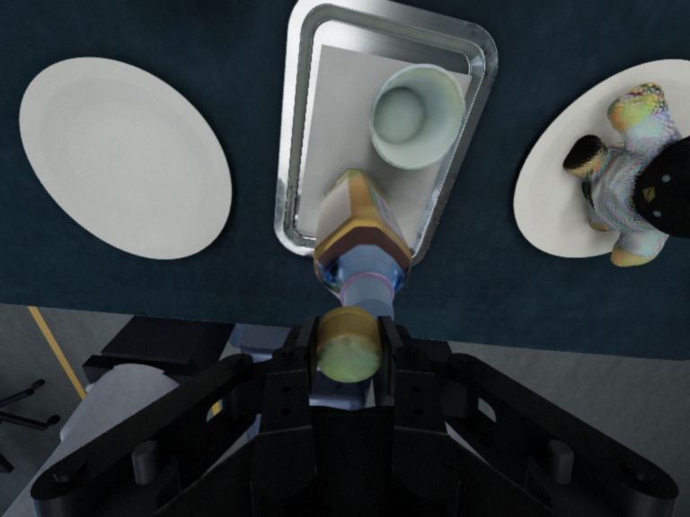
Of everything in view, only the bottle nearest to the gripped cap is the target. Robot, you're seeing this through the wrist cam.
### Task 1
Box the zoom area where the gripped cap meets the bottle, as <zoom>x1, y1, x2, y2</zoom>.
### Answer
<zoom>280, 220, 460, 400</zoom>
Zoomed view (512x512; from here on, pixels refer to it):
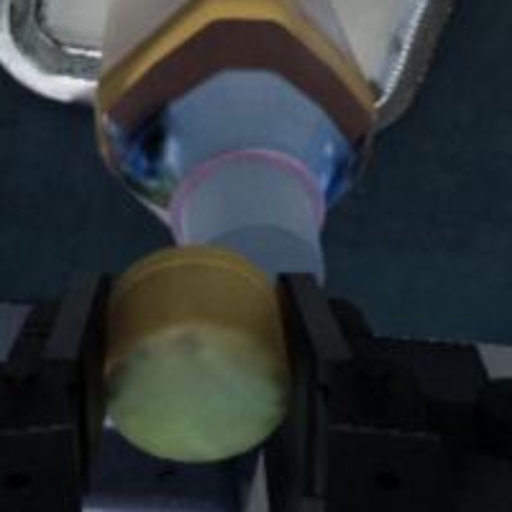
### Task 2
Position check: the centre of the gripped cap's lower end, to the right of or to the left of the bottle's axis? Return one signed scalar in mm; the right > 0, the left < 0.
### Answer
-13
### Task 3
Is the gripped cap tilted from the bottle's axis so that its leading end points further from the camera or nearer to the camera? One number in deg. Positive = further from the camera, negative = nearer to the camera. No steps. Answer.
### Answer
4
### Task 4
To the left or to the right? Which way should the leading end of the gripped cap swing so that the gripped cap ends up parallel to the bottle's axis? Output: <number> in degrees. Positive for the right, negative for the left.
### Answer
0
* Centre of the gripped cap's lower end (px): (193, 313)
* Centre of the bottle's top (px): (255, 278)
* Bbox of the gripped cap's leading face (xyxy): [108, 243, 278, 377]
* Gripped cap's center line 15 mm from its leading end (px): (194, 371)
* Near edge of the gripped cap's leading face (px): (186, 243)
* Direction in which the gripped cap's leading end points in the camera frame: [-0.01, -0.44, 0.90]
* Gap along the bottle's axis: 9 mm
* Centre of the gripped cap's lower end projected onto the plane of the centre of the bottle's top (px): (192, 281)
